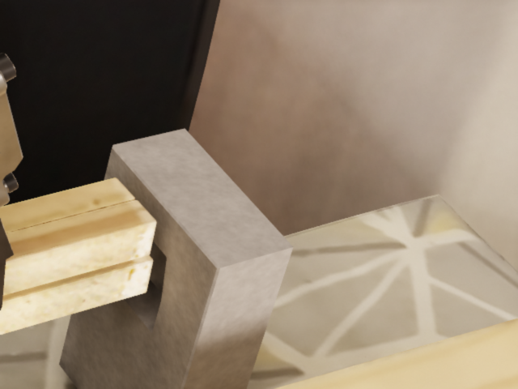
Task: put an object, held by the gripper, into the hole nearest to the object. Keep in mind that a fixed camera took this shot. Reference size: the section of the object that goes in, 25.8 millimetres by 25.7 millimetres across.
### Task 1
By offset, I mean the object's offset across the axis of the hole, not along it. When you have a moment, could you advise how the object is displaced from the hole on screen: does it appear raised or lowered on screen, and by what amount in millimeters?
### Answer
Raised, 10.4 mm
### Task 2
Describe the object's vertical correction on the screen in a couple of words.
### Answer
Move it down
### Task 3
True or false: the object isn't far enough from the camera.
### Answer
True
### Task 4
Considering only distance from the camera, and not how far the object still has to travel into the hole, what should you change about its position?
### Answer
Move it farther from the camera
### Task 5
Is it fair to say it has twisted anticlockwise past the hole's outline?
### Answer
Yes
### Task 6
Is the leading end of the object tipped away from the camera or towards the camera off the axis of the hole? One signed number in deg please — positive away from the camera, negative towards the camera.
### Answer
-1
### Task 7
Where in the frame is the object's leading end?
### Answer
(132, 234)
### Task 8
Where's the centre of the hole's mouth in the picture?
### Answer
(136, 268)
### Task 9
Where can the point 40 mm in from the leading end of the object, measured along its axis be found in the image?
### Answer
(18, 265)
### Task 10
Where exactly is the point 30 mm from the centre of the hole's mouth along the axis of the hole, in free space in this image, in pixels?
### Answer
(53, 291)
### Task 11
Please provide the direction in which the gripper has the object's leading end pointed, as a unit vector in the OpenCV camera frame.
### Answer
[0.80, -0.22, 0.56]
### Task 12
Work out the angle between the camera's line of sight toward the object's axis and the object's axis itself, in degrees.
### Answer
60°
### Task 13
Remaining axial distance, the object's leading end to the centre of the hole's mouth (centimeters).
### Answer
0.27 cm
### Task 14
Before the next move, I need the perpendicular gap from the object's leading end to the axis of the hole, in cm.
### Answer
1.29 cm
